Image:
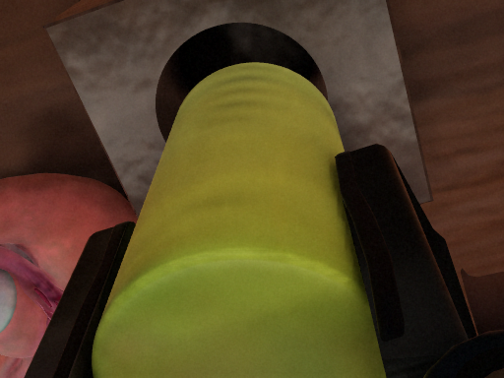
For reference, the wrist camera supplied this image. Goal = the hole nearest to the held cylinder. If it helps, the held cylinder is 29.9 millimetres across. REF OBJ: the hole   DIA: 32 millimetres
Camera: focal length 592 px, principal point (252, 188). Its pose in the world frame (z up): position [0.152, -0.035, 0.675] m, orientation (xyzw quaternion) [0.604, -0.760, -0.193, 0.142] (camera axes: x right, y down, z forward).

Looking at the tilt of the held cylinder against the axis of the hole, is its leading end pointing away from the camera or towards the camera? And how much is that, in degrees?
0°

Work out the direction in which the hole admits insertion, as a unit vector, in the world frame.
[0.00, 0.00, -1.00]

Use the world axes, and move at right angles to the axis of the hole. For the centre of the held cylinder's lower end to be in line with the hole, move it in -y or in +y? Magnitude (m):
+y, 0.002 m

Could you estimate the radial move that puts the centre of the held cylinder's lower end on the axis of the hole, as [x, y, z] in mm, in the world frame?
[4.9, 1.5, 0.0]

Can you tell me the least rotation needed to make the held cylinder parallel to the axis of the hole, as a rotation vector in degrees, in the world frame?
[0, 0, 0]

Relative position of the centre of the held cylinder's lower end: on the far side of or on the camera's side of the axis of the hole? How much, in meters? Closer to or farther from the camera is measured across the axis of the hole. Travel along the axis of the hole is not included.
far side, 0.004 m

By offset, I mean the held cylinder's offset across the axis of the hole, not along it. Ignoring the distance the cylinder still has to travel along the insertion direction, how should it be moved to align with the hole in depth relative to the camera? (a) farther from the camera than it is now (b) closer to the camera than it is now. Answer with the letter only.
b

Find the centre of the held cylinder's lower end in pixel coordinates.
(255, 141)

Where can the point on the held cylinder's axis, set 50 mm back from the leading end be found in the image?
(248, 326)

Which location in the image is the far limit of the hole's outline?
(237, 186)

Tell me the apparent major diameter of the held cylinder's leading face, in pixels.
164 px

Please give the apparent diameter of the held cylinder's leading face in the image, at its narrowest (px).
151 px

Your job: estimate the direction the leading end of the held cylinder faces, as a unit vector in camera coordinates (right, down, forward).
[0.02, -0.47, 0.88]

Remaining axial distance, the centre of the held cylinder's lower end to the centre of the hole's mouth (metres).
0.005 m

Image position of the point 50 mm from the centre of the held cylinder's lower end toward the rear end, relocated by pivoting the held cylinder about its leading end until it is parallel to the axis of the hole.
(249, 325)

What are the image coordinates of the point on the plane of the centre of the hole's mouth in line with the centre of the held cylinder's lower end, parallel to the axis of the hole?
(255, 132)

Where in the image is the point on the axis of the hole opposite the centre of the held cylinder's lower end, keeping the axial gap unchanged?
(240, 118)
